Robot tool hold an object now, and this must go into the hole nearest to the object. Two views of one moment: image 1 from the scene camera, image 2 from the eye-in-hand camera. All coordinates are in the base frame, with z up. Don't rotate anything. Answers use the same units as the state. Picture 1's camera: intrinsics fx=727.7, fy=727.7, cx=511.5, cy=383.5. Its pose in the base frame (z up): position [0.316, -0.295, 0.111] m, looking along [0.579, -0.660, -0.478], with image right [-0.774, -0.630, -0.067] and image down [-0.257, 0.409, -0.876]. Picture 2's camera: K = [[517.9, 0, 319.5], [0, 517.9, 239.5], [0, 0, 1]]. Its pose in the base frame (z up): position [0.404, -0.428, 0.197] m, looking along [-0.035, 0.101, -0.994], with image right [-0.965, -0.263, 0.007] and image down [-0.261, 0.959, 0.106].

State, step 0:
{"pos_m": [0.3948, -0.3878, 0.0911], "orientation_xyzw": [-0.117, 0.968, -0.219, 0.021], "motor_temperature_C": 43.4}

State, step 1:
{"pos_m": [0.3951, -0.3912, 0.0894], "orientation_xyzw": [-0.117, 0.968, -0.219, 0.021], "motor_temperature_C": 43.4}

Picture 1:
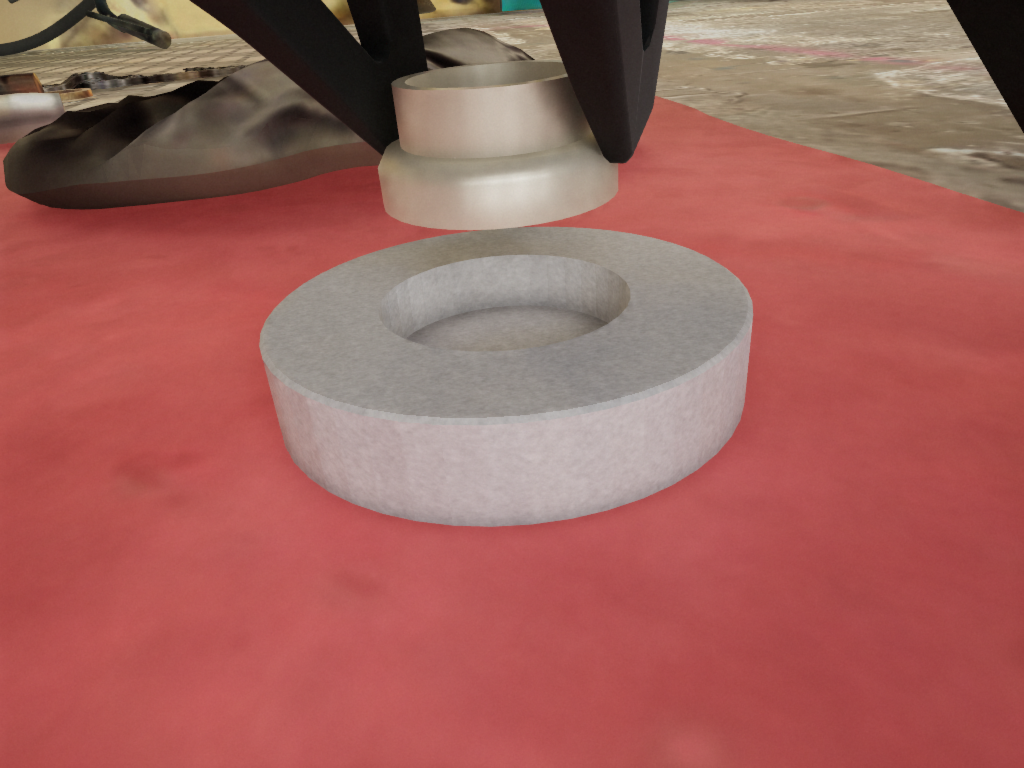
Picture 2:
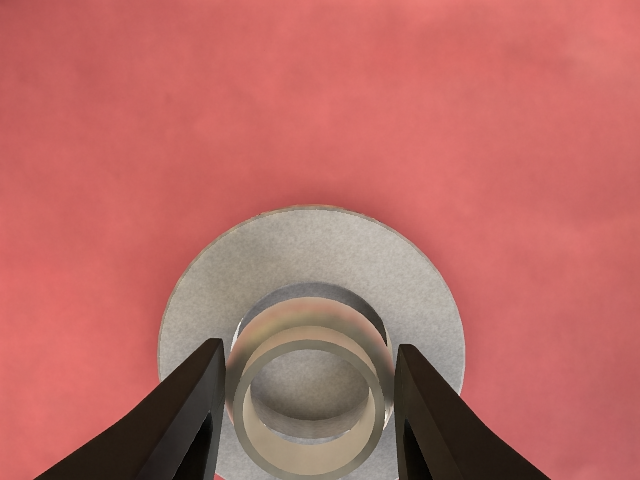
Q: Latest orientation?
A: [-0.117, 0.968, -0.219, 0.021]
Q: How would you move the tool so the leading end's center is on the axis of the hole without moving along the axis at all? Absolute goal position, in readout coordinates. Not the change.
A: [0.3943, -0.3891, 0.0894]
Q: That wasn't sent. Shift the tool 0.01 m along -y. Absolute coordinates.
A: [0.3951, -0.4012, 0.0894]
